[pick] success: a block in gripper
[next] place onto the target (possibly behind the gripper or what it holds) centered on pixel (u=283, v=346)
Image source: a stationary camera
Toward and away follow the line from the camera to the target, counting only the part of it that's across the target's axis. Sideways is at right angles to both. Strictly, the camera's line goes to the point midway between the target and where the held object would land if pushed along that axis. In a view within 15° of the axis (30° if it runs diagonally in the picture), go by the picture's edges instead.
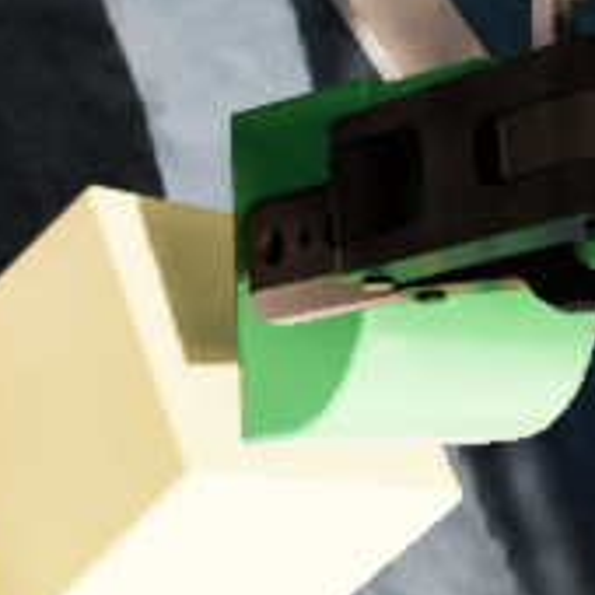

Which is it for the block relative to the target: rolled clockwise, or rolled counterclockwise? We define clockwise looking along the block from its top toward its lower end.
Counterclockwise
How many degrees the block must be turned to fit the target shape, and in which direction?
4° clockwise
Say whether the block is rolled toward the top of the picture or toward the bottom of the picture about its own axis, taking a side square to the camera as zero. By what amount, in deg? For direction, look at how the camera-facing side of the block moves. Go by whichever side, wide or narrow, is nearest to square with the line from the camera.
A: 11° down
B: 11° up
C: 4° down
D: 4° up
B
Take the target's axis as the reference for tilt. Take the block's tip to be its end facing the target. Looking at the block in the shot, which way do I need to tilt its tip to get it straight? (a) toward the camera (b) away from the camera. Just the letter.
a
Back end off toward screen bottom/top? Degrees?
Toward screen bottom, 22°
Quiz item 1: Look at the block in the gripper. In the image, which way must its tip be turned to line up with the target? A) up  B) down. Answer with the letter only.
B
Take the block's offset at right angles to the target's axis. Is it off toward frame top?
No
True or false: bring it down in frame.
False
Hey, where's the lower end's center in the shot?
x=360, y=290
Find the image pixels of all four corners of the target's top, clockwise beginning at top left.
x=78, y=177, x=353, y=237, x=467, y=497, x=196, y=484
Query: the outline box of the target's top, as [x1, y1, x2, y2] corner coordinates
[78, 177, 467, 497]
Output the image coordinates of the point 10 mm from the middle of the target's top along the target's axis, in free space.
x=312, y=319
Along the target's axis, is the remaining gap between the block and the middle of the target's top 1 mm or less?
No
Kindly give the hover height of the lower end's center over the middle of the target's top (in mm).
24.5 mm
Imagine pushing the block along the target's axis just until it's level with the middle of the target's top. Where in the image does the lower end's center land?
x=287, y=358
